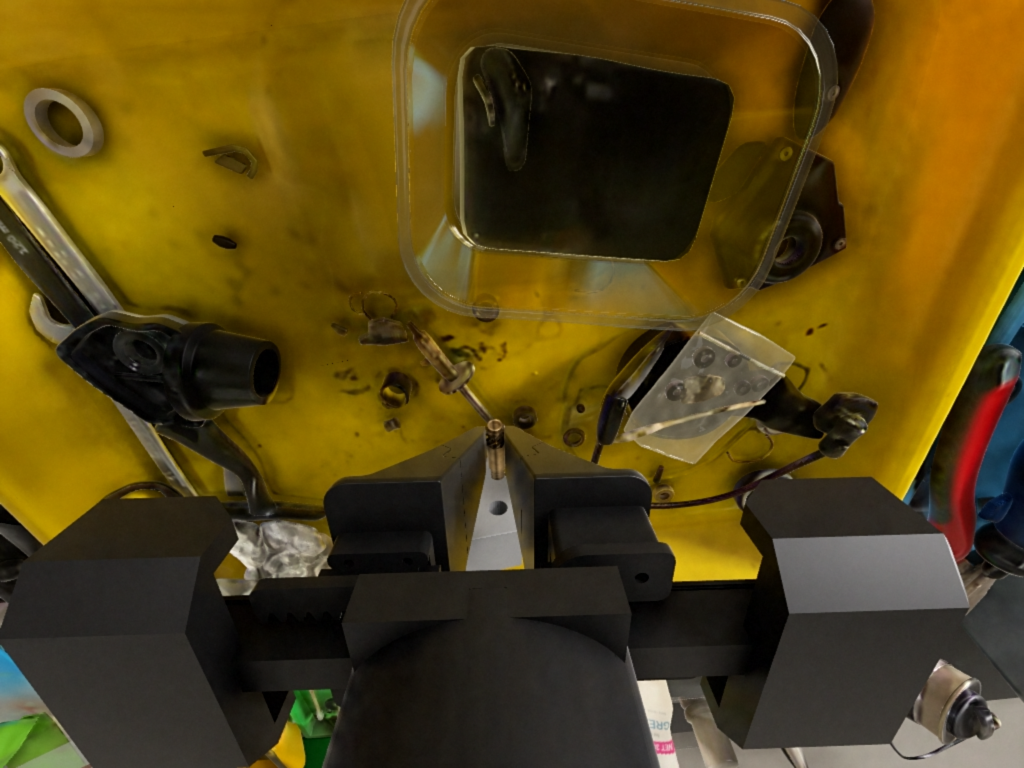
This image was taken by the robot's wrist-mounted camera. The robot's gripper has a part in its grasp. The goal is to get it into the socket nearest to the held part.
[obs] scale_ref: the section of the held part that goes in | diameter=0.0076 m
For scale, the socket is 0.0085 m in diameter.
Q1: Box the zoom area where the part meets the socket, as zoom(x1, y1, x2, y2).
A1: zoom(430, 380, 580, 530)
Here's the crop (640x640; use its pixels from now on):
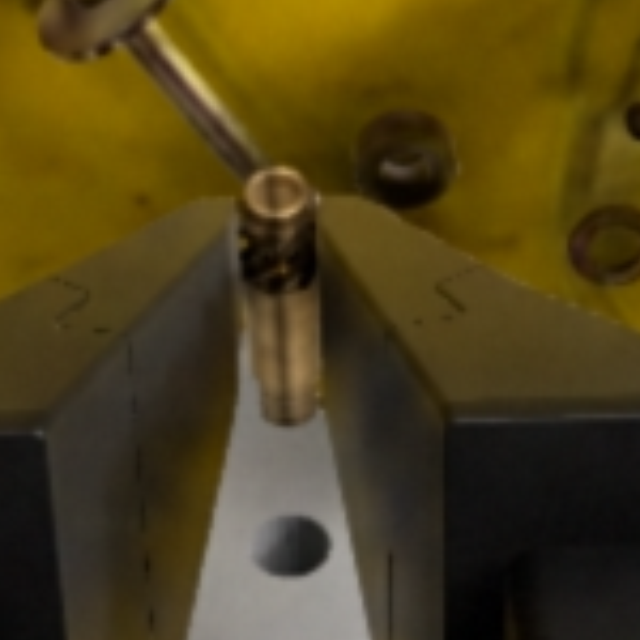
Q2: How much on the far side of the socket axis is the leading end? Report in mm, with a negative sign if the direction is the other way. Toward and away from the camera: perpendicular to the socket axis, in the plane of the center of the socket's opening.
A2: 8
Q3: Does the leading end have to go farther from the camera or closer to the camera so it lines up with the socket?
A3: closer
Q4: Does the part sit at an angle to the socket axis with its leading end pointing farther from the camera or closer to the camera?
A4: farther
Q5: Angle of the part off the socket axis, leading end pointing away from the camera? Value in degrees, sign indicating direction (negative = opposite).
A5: 12
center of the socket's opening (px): x=290, y=545
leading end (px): x=288, y=400
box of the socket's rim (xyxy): [249, 514, 331, 578]
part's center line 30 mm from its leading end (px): x=277, y=212
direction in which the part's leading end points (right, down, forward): [0.01, 0.72, 0.69]
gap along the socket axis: 13 mm
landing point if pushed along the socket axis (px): x=289, y=488
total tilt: 12°
